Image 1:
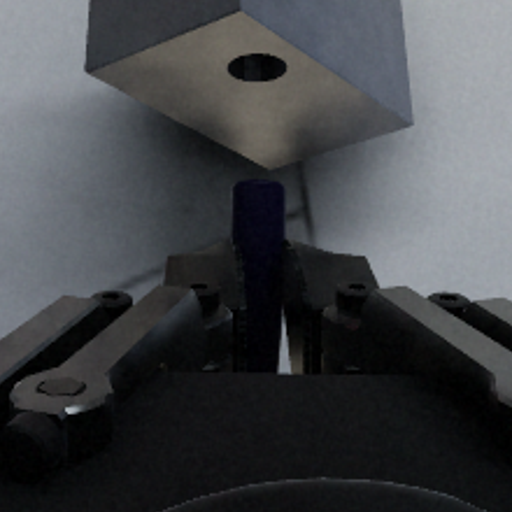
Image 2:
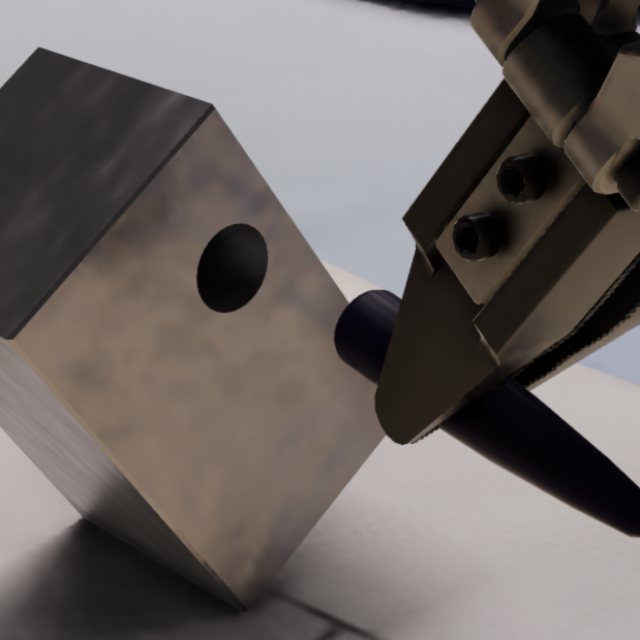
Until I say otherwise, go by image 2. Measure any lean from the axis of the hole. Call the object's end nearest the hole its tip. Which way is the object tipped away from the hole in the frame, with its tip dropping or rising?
rising
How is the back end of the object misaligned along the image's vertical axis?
Tilted down
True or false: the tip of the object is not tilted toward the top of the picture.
False
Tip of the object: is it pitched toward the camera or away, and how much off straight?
Toward, 3.7°
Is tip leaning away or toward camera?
toward
